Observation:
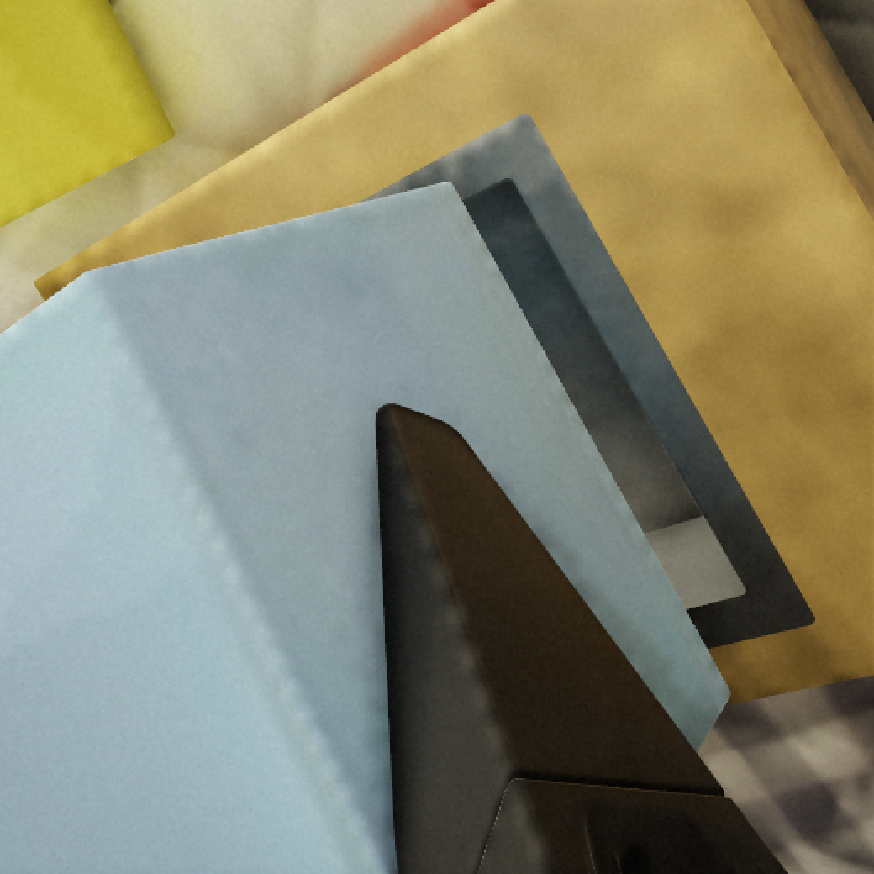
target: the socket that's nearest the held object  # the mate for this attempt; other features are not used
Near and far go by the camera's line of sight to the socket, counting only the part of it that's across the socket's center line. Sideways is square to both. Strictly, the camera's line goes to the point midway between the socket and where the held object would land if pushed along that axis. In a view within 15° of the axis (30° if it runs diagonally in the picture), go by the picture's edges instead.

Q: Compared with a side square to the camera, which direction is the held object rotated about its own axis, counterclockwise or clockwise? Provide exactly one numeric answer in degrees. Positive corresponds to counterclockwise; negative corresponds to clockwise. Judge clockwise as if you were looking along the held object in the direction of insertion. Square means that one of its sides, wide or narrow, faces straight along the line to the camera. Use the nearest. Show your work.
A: Across its leading end, its midline runs from x=264, y=300 to x=505, y=761
Square to the camera, that would run from x=245, y=314 to x=530, y=751
So it's rolled about 7° clockwise
=> -7

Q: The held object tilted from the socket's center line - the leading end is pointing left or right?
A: right

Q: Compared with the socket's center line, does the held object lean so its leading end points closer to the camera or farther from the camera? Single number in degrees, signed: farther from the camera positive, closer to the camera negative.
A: 5

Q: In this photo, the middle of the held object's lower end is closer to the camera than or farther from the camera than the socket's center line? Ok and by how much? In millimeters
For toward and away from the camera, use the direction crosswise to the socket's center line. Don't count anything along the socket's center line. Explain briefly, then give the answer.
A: Leading end at x=380, y=521, socket at x=432, y=461
Gap along the axis ≈ 24.5 mm
Pushed straight in, it lands at x=442, y=429
Its miss has a component of 31.5 px closer to the camera
Scale that way ≈ 5.98 px/mm
Offset = 31.5 / 5.98 = 5.3 mm
=> closer, 5.3 mm
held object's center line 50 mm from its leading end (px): x=104, y=704
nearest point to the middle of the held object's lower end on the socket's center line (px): x=369, y=555
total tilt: 13 degrees
